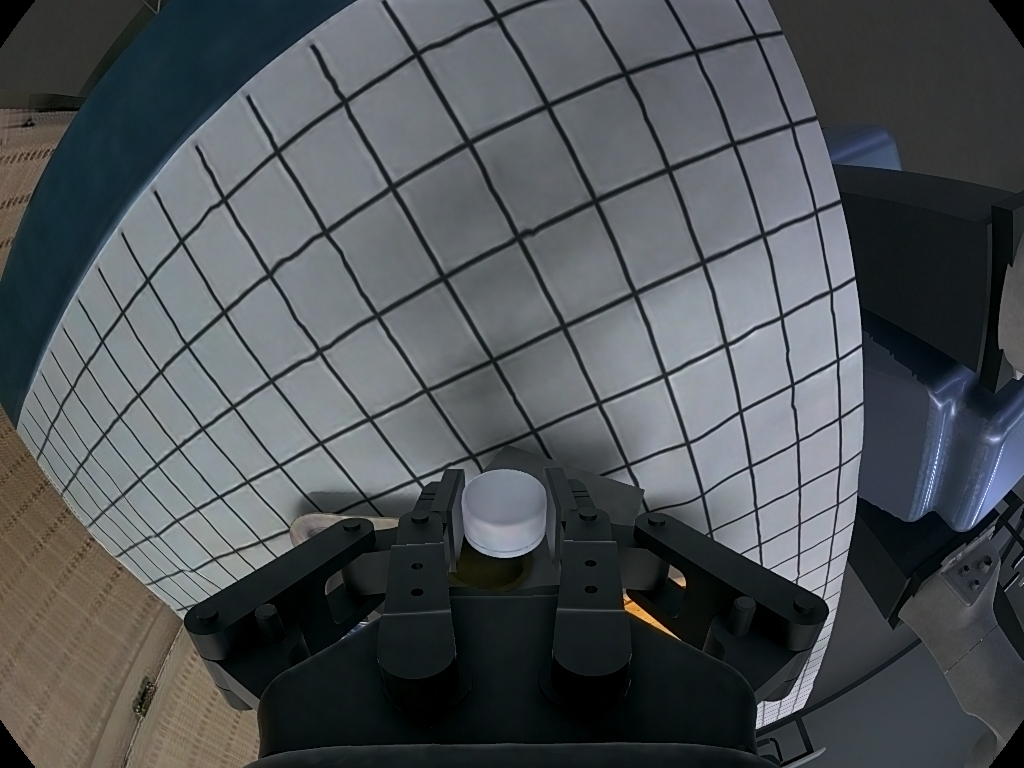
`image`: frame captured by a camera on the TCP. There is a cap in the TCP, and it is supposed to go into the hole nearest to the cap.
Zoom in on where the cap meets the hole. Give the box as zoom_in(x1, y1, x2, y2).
zoom_in(370, 450, 590, 670)
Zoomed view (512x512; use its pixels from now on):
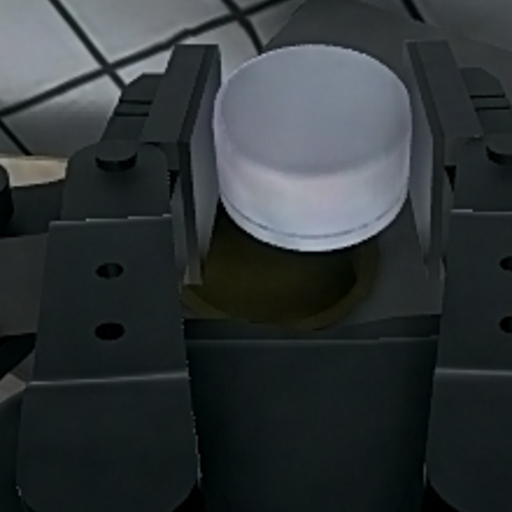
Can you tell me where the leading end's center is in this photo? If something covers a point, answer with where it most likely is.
[313, 178]
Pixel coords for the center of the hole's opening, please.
[268, 245]
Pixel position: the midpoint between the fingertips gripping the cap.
[312, 114]
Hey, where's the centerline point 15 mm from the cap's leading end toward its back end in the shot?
[312, 111]
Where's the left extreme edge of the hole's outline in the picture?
[172, 231]
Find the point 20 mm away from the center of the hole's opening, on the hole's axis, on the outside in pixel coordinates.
[276, 164]
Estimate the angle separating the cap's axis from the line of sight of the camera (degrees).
43°
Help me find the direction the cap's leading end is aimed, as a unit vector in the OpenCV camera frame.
[0.00, 0.89, 0.46]
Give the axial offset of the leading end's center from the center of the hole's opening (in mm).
15.6 mm
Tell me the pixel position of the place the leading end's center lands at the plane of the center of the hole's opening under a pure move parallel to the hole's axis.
[305, 240]
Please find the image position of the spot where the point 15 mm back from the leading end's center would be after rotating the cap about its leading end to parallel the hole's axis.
[322, 111]
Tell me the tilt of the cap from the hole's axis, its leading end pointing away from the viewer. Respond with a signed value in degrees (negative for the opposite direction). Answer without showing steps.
1
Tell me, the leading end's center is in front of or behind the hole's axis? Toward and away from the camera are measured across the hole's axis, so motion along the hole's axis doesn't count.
behind
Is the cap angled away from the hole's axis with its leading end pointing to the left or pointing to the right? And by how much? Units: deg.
right, 6°
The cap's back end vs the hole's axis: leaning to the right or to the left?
left
